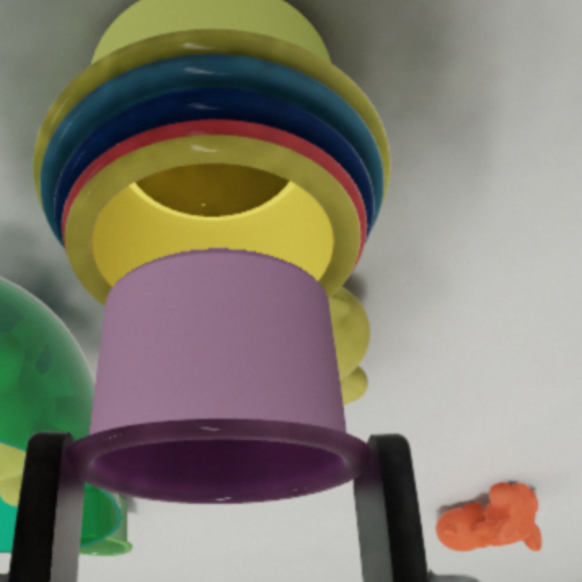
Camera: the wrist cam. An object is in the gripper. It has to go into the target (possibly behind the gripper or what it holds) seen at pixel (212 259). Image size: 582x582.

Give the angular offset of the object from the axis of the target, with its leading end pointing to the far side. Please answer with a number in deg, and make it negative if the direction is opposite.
-8
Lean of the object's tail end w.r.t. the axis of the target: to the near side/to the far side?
far side
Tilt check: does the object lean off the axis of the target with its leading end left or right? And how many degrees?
0°
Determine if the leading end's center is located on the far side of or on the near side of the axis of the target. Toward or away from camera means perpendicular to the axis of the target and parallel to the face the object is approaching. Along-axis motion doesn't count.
far side
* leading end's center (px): (217, 302)
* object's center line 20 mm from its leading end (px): (217, 388)
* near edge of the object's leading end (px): (216, 243)
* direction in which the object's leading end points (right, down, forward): [0.00, -0.86, 0.51]
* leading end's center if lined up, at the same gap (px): (213, 290)
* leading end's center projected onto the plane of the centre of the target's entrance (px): (216, 271)
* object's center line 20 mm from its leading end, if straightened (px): (218, 382)
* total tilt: 8°
